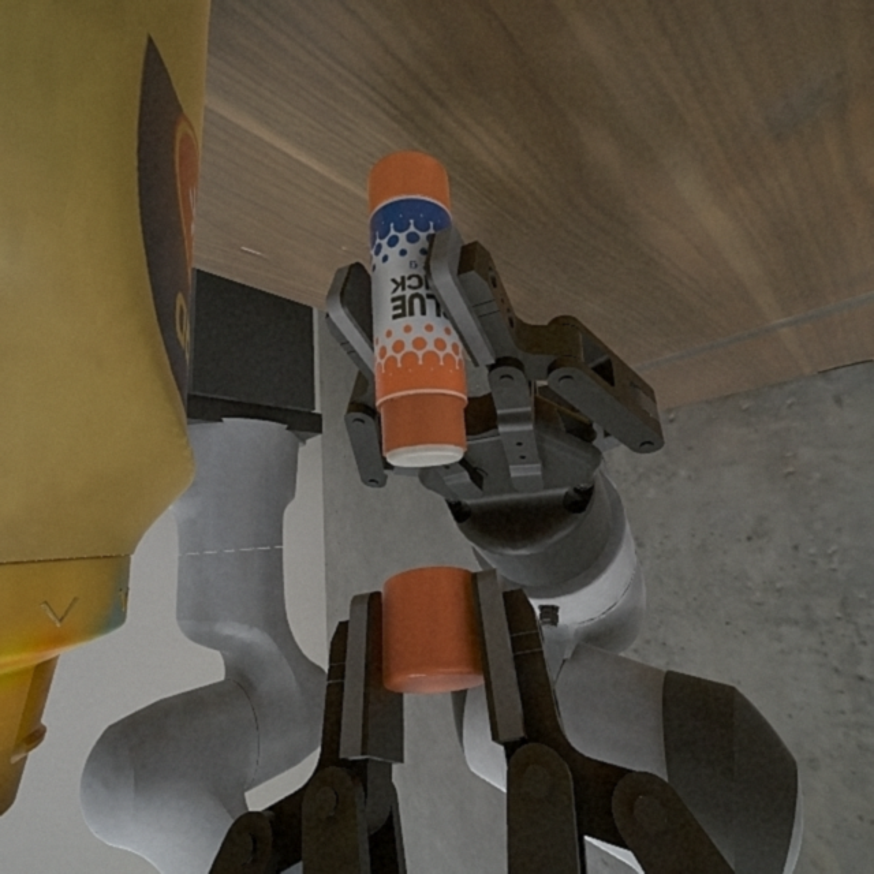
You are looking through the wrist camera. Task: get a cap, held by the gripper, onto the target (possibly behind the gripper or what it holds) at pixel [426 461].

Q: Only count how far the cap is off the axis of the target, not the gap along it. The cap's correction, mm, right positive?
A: 1 mm

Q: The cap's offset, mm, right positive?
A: -1 mm

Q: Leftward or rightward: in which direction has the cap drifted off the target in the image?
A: Leftward

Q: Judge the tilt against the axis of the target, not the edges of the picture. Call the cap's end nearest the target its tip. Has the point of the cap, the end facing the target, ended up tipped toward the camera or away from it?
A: Away from it

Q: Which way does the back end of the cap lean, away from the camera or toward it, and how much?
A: Toward the camera, 25.0 degrees.

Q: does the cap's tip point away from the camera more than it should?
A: yes
